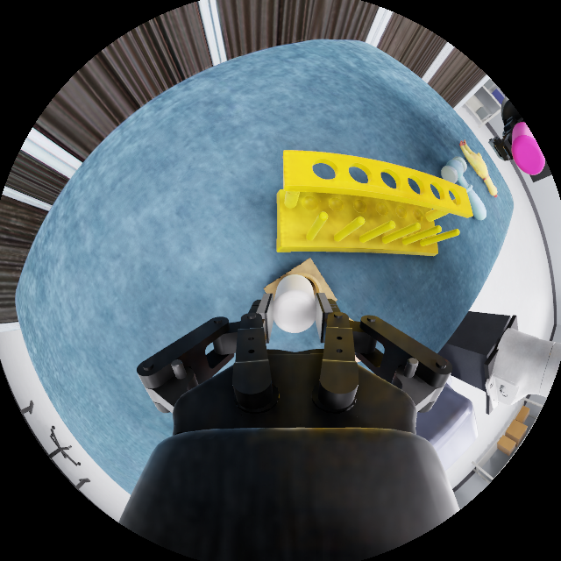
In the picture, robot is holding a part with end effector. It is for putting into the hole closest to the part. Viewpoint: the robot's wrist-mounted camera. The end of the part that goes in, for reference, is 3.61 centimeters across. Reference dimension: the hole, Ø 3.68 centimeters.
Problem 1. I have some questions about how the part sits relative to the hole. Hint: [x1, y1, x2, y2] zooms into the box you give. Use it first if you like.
[250, 240, 350, 340]
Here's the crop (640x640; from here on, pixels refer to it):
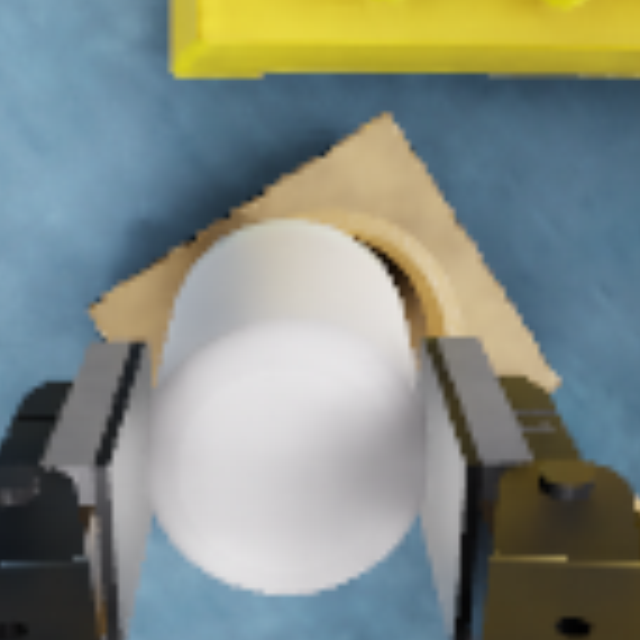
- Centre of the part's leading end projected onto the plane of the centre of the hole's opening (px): [285, 334]

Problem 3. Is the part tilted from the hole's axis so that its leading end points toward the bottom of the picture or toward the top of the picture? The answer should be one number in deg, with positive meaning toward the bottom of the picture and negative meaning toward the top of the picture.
-13

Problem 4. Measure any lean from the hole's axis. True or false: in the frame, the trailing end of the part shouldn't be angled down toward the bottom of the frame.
True
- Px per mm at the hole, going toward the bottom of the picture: 6.3
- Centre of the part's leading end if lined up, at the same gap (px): [336, 345]
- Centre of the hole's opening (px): [332, 344]

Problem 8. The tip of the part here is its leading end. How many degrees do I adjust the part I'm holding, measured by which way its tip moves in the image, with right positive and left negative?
-5°

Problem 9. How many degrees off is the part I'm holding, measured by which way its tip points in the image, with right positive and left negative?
5°

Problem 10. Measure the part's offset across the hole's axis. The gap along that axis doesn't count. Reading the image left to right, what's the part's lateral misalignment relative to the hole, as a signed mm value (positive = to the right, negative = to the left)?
-7.6 mm

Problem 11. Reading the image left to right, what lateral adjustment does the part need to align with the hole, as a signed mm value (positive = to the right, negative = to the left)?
+7.6 mm
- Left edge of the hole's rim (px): [215, 345]
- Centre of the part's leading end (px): [287, 335]
